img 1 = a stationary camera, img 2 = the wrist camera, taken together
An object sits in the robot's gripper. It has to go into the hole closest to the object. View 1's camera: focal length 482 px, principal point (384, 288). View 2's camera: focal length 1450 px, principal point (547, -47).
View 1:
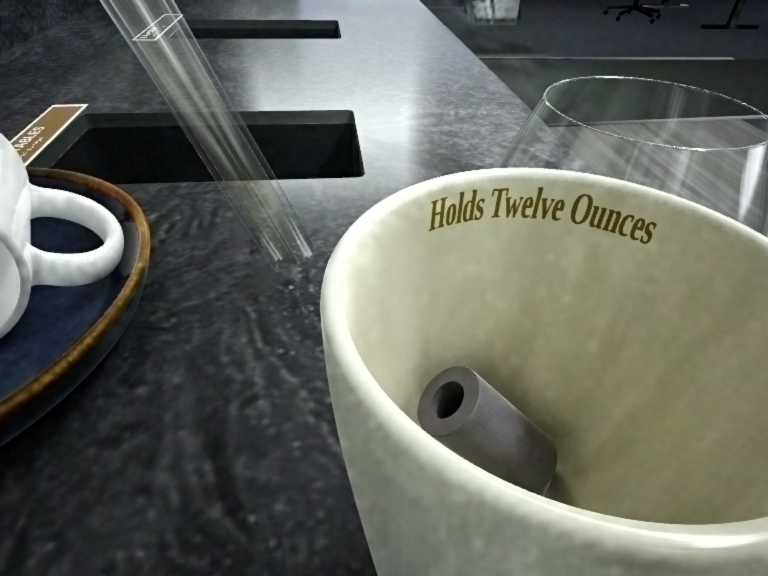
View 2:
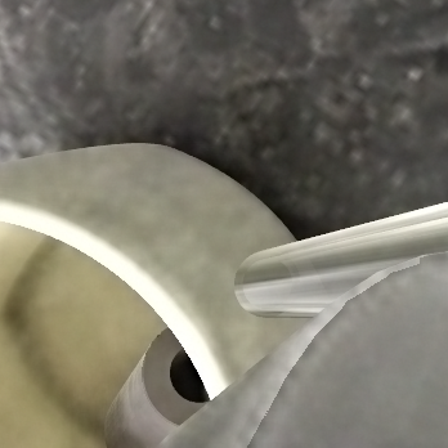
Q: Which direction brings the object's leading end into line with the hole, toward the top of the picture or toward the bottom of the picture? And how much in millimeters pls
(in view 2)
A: 3.5 mm up
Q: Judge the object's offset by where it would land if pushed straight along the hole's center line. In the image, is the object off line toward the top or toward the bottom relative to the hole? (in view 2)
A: Toward the bottom
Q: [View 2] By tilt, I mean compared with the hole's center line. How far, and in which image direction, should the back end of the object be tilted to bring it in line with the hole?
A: 3° to the right
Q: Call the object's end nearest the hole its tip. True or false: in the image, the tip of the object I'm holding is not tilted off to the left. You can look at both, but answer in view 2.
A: True
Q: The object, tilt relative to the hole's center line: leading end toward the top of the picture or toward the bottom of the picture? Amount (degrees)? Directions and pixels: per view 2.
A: 18 degrees up
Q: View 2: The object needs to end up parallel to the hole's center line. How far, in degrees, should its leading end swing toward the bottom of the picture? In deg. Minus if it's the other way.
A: 18
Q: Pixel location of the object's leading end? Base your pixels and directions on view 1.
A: (294, 258)
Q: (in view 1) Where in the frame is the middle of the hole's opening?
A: (447, 399)
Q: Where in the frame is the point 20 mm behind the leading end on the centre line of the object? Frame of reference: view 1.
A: (243, 174)
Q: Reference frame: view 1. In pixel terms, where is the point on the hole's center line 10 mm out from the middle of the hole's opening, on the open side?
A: (424, 381)
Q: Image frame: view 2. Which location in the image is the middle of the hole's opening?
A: (200, 372)
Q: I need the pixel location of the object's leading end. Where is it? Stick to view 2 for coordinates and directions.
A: (267, 283)
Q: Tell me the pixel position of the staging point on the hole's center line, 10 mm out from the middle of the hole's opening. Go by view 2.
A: (212, 356)
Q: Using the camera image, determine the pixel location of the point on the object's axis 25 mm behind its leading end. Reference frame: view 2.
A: (295, 280)
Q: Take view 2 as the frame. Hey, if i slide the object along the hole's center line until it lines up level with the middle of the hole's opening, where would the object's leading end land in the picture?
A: (184, 389)
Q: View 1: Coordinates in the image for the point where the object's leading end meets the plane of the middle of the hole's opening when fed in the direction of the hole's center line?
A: (459, 393)
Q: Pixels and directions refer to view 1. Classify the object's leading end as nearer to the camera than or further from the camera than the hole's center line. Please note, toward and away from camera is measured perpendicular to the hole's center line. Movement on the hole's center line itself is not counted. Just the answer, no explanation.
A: Nearer
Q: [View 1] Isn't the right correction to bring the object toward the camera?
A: No
